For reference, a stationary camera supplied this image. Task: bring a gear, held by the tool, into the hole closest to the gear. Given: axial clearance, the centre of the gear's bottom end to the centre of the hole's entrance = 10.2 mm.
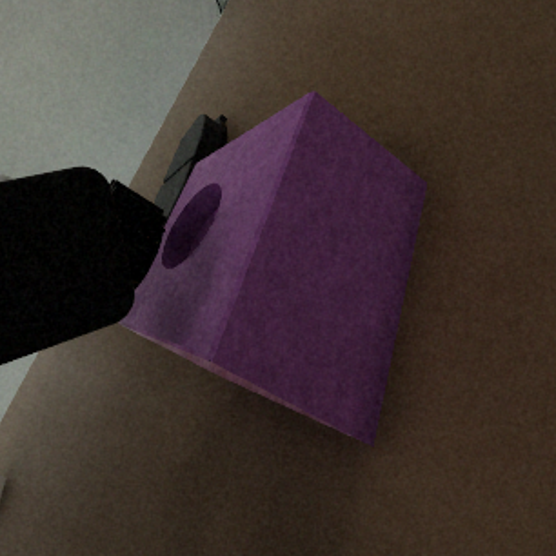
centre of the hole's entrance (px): (189, 224)
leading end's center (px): (135, 258)
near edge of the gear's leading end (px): (151, 275)
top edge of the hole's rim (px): (214, 182)
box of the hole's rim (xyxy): [162, 183, 221, 268]
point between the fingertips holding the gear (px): (100, 236)
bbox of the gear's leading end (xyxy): [105, 210, 170, 312]
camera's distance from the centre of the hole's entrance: 8.0 cm
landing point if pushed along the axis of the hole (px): (182, 285)
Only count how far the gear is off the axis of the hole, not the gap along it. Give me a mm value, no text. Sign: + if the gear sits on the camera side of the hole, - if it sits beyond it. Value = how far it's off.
13.5
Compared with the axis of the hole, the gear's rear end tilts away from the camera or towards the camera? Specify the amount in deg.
towards, 5°
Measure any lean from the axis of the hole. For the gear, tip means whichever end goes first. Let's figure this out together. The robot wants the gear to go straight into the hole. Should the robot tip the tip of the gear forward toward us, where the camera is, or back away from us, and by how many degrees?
Forward toward us, 5 degrees.
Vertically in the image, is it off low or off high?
Low
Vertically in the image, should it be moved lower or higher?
Higher
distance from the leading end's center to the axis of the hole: 17.5 mm
